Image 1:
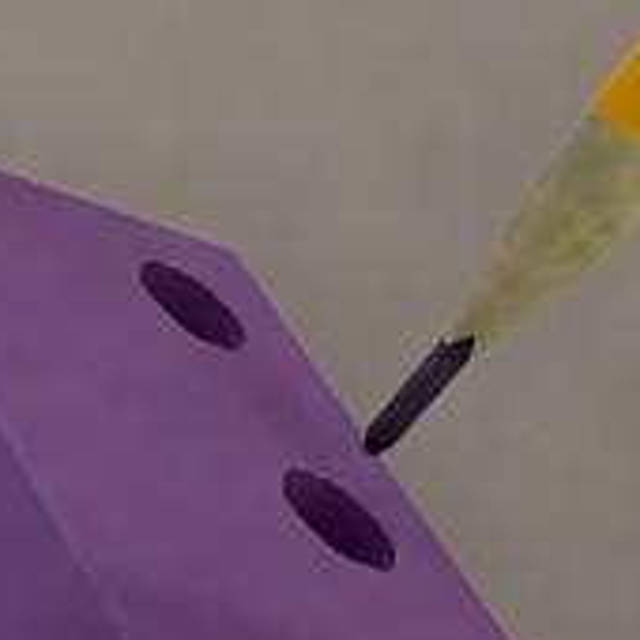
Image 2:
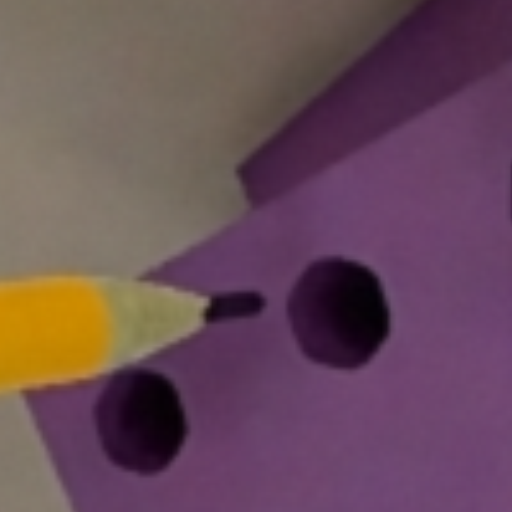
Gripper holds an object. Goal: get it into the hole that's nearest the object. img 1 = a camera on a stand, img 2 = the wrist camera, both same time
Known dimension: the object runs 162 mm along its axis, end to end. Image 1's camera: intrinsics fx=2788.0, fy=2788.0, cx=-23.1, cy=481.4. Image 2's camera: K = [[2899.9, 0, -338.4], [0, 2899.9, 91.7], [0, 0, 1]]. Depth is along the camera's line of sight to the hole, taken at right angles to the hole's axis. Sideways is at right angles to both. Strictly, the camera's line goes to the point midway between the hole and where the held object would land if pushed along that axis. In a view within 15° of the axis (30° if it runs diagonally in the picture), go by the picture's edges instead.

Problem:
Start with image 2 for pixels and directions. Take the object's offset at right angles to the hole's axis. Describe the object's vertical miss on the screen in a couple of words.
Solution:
Too far up
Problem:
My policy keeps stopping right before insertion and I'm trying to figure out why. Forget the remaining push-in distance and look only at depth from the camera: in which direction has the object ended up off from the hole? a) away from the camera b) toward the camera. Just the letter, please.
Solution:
a
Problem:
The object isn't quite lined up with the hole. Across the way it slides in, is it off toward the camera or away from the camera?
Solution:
away
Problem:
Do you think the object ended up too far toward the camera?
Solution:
No
